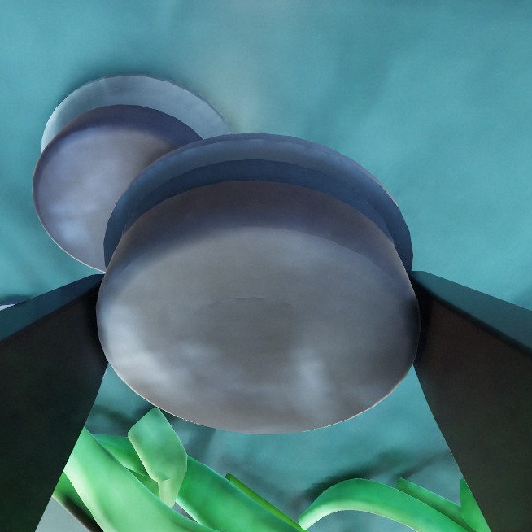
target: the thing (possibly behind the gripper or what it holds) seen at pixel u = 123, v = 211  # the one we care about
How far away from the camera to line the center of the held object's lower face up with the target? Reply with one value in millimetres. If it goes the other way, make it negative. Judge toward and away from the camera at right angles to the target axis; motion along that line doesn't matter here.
12
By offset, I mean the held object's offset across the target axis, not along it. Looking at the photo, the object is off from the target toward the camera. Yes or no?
Yes
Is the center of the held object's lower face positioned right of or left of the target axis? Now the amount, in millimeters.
29 mm right
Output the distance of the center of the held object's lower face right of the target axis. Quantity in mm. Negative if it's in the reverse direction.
29
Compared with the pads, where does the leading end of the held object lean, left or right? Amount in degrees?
0.5 degrees right
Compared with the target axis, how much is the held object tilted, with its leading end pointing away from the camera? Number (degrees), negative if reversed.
-1.9
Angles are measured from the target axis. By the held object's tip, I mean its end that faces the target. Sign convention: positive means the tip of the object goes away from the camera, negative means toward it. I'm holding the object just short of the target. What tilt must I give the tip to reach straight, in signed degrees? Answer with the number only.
1.9
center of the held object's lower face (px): (254, 259)
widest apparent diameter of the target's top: 190 px
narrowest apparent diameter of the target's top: 147 px
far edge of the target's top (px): (115, 278)
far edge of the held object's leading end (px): (224, 349)
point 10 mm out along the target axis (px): (111, 240)
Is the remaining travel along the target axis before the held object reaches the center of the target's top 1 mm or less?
no
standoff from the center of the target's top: 19 mm
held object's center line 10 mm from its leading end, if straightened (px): (254, 303)
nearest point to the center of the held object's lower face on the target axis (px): (97, 273)
